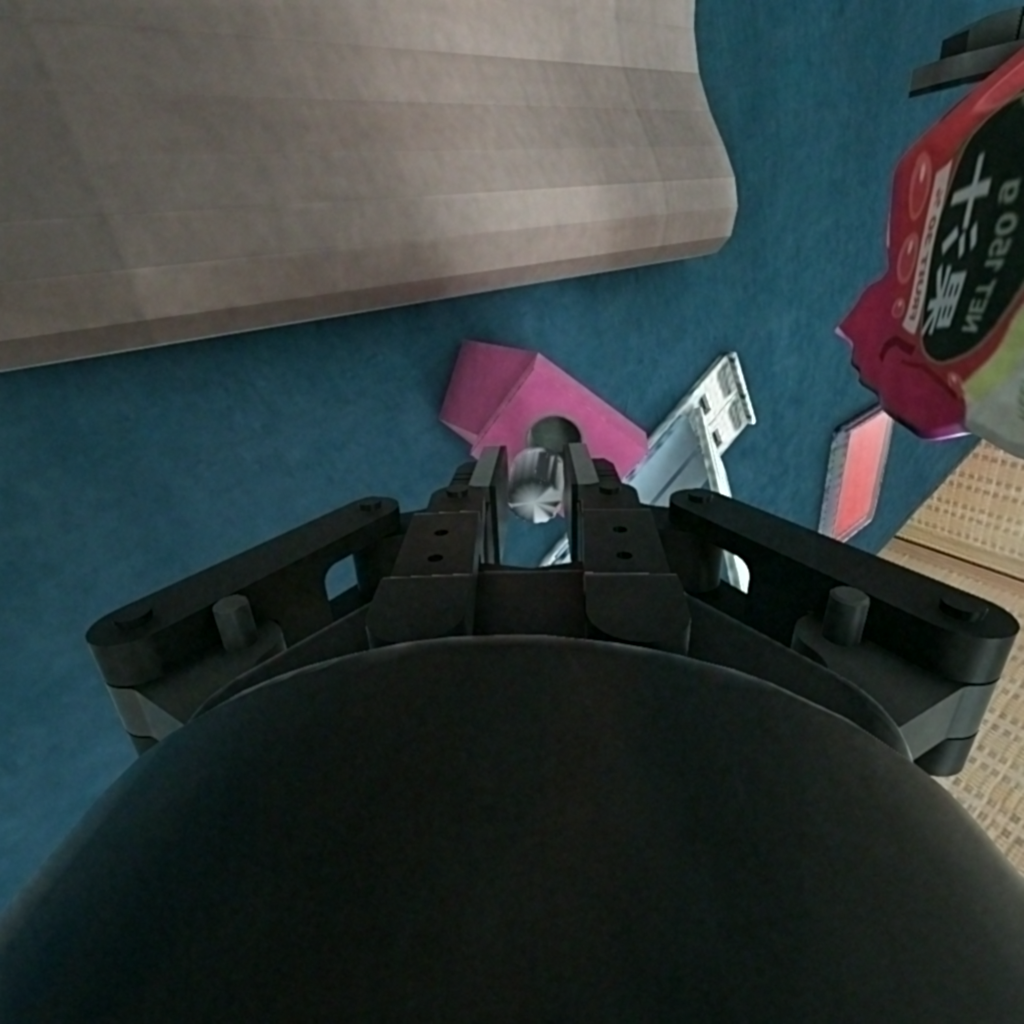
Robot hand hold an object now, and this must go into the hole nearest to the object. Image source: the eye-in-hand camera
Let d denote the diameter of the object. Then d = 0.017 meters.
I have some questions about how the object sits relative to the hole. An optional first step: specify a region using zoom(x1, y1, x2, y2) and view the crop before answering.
zoom(470, 360, 640, 530)
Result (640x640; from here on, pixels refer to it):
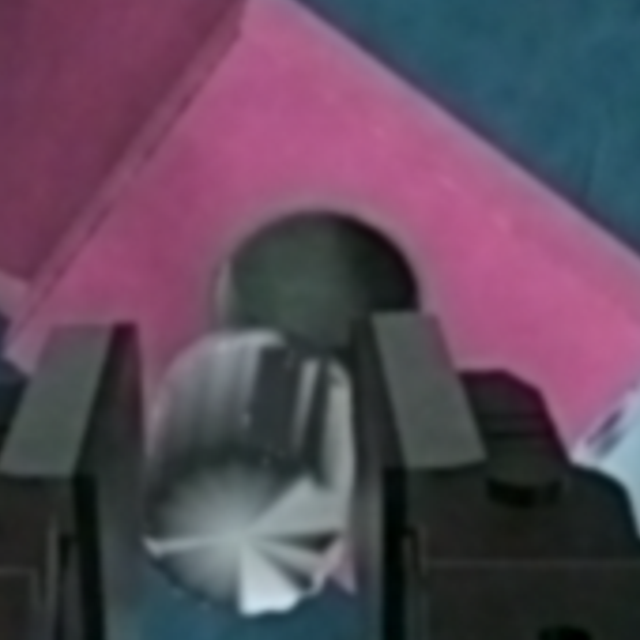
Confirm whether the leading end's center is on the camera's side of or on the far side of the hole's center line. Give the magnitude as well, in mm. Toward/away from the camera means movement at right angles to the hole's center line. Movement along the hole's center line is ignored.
camera's side, 2.6 mm
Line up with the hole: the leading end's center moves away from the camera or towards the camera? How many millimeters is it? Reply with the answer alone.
away, 2.6 mm
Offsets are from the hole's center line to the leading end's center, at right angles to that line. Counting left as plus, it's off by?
3.4 mm
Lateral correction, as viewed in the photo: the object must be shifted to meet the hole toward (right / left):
Right
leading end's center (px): x=259, y=417
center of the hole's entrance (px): x=318, y=306
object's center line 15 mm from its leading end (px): x=244, y=514
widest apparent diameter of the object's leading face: 206 px
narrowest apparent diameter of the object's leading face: 178 px
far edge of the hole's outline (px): x=302, y=395
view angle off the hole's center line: 25.3°
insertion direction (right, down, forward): [0.13, -0.54, 0.83]
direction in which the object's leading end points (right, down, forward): [0.12, -0.56, 0.82]
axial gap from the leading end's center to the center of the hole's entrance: 28.2 mm
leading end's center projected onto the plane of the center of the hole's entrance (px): x=286, y=275
